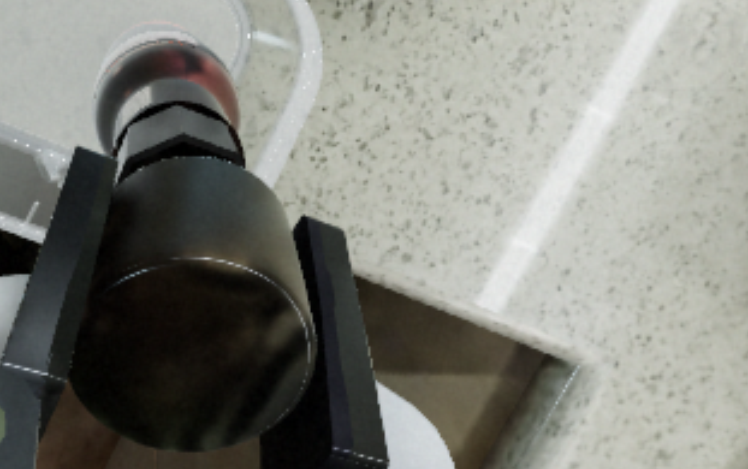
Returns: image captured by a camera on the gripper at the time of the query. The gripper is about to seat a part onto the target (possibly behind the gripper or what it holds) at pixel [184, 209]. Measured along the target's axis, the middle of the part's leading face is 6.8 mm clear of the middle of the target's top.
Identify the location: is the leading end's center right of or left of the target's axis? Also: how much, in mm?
0 mm
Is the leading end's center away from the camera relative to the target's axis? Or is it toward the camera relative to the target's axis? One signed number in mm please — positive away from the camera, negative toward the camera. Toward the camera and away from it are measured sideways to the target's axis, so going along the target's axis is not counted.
3
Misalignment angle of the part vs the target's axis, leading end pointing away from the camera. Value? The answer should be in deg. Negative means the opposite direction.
-10
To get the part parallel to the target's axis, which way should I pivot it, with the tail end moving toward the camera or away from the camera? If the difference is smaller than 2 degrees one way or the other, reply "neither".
Toward
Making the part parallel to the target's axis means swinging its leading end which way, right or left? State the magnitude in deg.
Left, 6 degrees
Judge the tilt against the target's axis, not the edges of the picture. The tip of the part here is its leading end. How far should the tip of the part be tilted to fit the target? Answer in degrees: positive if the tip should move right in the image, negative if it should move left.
-6°
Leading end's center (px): [191, 242]
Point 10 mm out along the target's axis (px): [188, 234]
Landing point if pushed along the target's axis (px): [189, 225]
